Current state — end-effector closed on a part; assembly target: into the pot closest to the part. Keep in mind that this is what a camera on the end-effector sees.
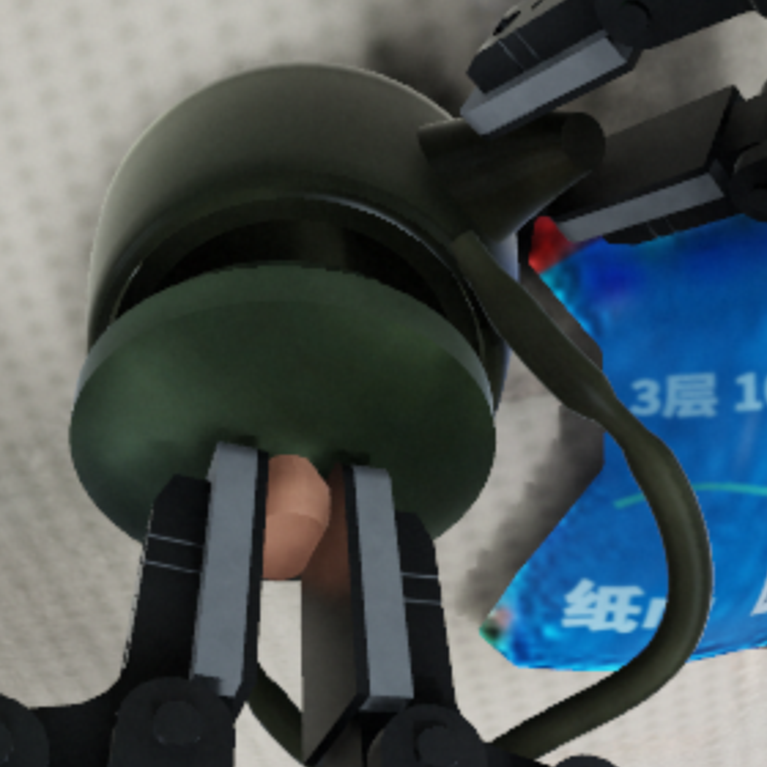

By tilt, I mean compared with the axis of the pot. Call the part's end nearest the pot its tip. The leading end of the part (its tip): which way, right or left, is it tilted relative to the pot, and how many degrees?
Left, 4°
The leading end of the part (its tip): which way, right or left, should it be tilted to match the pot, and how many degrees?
Right, 4°
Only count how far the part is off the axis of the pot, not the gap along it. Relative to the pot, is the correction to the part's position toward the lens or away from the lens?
Away from the lens
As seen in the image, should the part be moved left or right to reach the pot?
Right
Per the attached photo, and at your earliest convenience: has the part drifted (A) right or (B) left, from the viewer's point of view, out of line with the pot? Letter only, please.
B
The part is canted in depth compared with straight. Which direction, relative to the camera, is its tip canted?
Toward the camera
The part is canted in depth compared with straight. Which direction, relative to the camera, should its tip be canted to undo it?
Away from the camera
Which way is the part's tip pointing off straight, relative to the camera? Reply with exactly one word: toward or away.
toward
